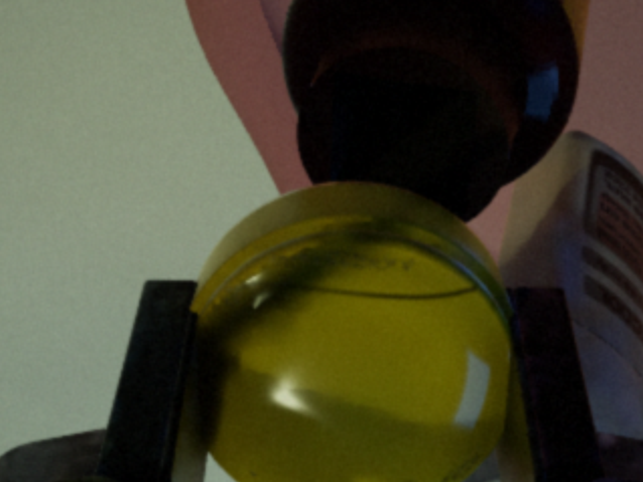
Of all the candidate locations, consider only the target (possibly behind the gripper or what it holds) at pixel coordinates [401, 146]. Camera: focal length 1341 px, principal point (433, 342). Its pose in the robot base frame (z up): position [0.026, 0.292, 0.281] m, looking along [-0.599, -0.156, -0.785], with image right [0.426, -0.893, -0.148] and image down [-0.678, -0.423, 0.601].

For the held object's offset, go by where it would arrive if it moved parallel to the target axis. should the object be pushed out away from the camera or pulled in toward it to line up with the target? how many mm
pulled in toward the camera, 3.6 mm
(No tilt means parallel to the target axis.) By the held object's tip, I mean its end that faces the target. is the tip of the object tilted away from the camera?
yes
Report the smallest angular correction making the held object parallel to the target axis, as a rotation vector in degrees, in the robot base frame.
[-8, -12, 0]
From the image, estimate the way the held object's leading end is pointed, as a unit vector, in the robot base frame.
[-0.20, 0.14, -0.97]
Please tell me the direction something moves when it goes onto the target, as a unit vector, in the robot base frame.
[0.00, 0.00, -1.00]
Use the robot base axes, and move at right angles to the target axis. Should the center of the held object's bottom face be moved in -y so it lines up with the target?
no
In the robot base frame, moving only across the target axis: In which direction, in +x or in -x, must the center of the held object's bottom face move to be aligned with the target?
+x
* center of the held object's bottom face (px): (350, 328)
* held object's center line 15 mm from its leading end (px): (352, 392)
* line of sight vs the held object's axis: 30°
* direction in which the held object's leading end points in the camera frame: [-0.07, -0.51, 0.86]
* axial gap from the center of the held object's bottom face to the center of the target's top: 39.9 mm
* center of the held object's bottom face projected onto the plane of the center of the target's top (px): (403, 169)
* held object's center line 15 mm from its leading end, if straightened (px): (325, 404)
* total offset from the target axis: 3.9 mm
